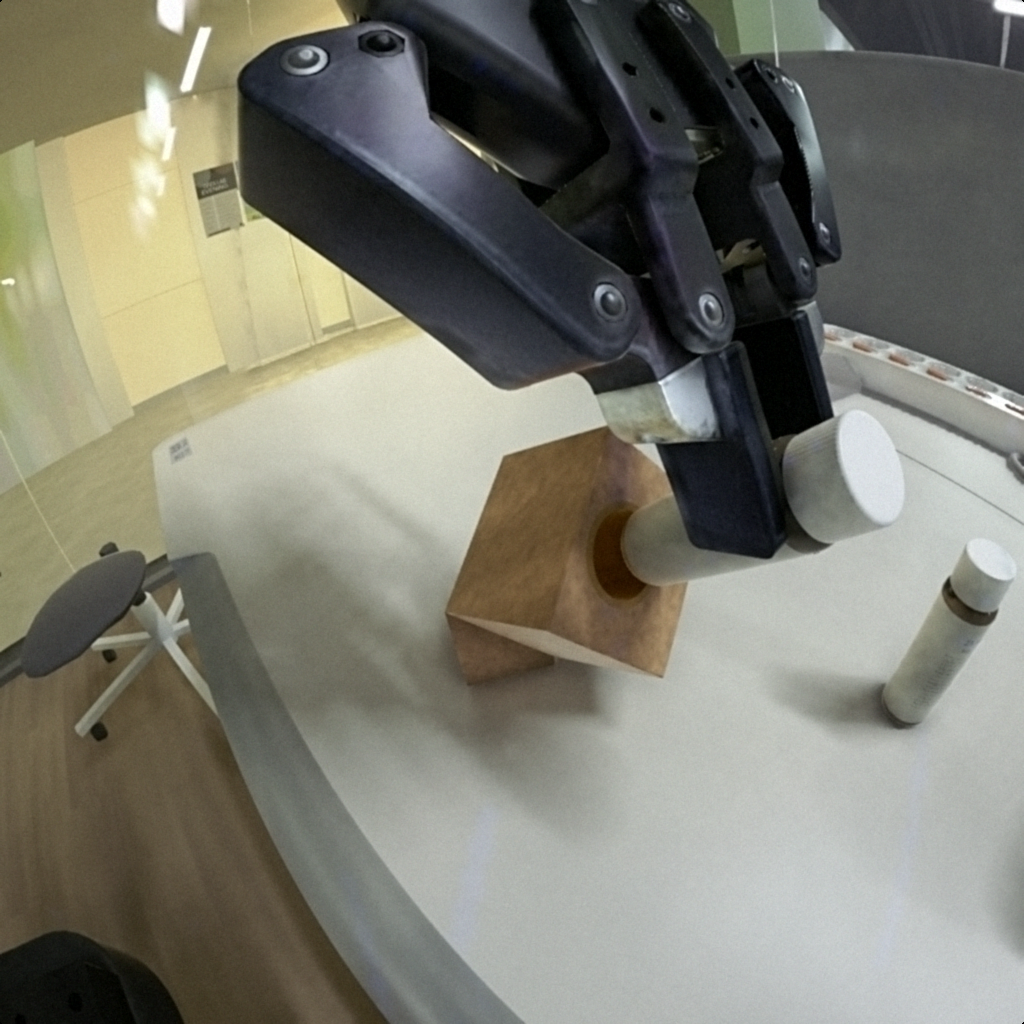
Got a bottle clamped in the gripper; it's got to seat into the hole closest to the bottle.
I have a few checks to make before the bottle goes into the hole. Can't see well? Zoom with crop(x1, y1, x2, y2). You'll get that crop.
crop(470, 220, 1010, 760)
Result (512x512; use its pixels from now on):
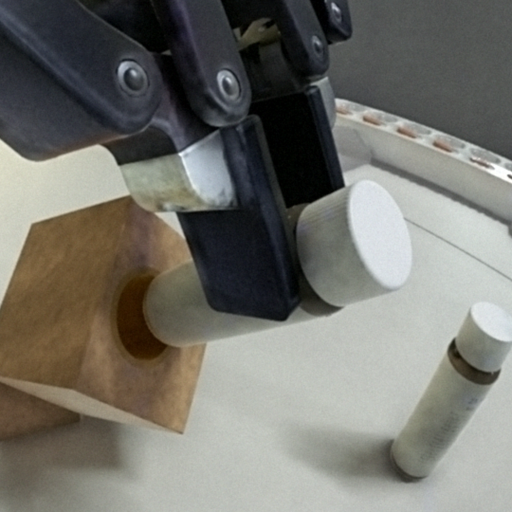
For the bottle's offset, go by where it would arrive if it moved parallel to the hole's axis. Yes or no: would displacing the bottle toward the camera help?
Yes
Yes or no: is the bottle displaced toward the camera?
No
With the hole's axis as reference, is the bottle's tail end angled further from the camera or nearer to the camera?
nearer
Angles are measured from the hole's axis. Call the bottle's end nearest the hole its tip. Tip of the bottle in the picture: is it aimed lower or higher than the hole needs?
lower
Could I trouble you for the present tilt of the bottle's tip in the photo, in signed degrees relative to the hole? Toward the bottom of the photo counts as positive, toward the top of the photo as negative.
+8°
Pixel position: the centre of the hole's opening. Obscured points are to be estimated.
[147, 317]
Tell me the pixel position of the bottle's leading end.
[174, 309]
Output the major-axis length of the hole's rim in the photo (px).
86 px
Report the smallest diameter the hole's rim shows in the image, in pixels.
57 px
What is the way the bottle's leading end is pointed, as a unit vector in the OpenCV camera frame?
[-0.26, 0.23, 0.94]
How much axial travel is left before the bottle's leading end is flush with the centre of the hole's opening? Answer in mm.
6 mm
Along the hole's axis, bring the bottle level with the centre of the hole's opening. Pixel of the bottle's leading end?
[159, 310]
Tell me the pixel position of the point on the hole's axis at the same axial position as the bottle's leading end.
[162, 317]
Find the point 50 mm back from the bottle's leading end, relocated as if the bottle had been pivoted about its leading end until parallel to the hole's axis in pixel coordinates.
[327, 301]
